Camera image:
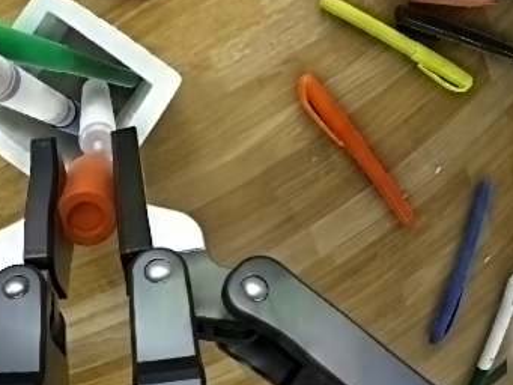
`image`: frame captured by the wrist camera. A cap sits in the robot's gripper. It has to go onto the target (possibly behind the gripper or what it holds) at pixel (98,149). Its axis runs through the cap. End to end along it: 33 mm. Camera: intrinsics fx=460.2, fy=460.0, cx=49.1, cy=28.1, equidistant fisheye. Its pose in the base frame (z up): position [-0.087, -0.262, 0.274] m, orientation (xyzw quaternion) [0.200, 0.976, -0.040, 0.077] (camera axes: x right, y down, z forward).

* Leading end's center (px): (92, 178)
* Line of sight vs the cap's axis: 17°
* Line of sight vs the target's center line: 13°
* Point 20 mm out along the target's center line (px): (94, 163)
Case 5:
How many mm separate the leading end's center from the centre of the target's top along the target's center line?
Hard to tell from nearly end-on: probably 7 to 24 mm. A look from the side would help.
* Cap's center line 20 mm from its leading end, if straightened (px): (86, 199)
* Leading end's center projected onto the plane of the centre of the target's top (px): (97, 161)
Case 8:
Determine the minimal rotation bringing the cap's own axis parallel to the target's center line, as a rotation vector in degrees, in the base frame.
[2, 1, 0]
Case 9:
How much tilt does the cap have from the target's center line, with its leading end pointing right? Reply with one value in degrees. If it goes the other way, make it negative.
-2
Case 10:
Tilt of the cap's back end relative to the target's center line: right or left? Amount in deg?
2° right
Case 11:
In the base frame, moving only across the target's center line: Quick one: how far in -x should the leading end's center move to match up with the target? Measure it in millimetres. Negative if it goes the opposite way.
+2
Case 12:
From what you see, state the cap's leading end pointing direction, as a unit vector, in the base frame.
[0.02, -0.03, -1.00]
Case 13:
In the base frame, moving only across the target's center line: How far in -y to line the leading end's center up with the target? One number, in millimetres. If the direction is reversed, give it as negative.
+4
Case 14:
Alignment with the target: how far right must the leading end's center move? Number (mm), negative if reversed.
0
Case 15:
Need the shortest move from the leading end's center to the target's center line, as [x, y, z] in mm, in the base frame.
[-2.0, -3.9, 0.0]
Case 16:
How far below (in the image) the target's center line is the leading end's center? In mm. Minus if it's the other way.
+4
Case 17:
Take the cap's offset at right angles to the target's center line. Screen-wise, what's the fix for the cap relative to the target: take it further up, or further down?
Take it further up on the screen.
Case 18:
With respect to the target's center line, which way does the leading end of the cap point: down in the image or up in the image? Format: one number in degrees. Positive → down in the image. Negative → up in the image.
-1
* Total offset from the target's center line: 4 mm
